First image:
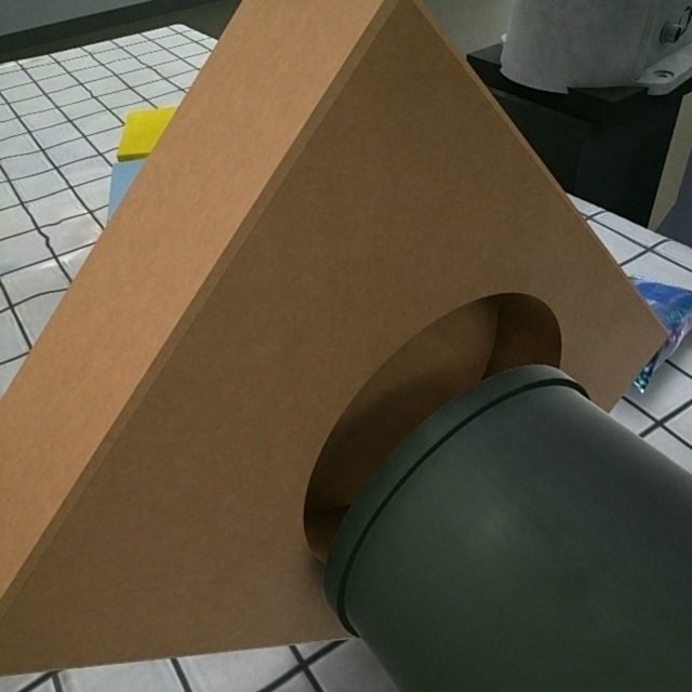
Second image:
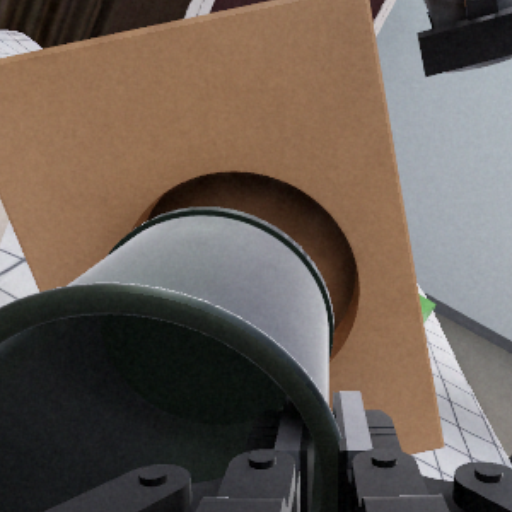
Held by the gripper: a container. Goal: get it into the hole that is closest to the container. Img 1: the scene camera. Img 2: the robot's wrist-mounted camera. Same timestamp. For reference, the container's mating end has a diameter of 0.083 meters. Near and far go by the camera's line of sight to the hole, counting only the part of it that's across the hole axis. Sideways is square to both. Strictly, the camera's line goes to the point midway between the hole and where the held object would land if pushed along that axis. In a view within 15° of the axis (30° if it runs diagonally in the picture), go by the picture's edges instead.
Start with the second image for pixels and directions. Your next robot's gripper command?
Shift the container 4.6 mm to the right and 11.3 mm nearer to the camera. Then push it straight in.
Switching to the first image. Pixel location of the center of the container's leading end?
[459, 501]
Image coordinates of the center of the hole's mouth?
[444, 442]
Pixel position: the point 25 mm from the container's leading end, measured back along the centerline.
[532, 574]
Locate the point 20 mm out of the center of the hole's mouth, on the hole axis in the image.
[502, 493]
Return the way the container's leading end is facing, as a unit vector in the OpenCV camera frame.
[-0.56, -0.52, 0.64]
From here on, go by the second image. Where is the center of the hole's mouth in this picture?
[241, 292]
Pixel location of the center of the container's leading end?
[215, 324]
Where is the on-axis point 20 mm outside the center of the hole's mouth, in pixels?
[235, 311]
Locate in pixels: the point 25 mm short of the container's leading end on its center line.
[201, 354]
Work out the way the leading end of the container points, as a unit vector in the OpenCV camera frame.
[-0.05, -0.37, 0.93]
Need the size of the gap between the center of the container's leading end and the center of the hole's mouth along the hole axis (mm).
9.7 mm
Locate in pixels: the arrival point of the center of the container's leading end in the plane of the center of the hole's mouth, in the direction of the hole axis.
[219, 314]
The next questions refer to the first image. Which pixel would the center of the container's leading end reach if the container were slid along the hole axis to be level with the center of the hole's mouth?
[434, 477]
